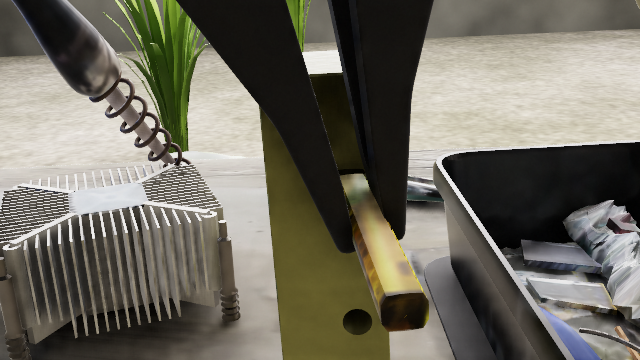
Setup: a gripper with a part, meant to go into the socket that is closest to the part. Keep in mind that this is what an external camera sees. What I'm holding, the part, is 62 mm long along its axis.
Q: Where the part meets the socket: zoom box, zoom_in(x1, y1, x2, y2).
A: zoom_in(300, 150, 400, 250)
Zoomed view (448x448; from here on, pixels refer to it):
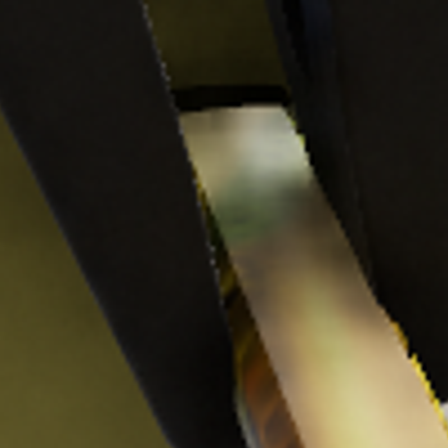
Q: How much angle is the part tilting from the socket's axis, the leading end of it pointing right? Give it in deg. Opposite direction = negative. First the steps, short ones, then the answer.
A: Leading end at (228, 160)
30 mm back along its center line: (322, 379)
If it were straight, that would be at (230, 392)
The difference has a component of 91.6 px right
At about 23.1 px/mm, that's 91.6 / 23.1 = 4.0 mm
Its back end leans asin(4.0 / 30) = 8° that way, so its leading end points left
Answer: -8
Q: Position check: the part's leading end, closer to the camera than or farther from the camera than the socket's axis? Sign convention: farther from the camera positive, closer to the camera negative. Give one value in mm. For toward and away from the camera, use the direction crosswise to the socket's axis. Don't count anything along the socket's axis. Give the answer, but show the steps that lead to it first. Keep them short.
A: Leading end at (228, 160), socket at (224, 152)
Gap along the axis ≈ 1.9 mm
Pushed straight in, it lands at (228, 148)
Its miss has a component of 3.5 px closer to the camera
Scale that way ≈ 17.81 px/mm
Offset = 3.5 / 17.81 = 0.2 mm
Answer: -0.2
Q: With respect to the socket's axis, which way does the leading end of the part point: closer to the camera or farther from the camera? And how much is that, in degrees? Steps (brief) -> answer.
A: If it were straight, the part would be seen about 20° from end-on
It's seen about 20° from end-on
Its back end leans 20 - 20 = 0°
Answer: 0 degrees
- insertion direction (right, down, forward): [0.04, -0.33, 0.94]
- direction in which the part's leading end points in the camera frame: [-0.09, -0.31, 0.95]
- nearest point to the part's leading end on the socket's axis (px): (224, 163)
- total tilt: 8 degrees
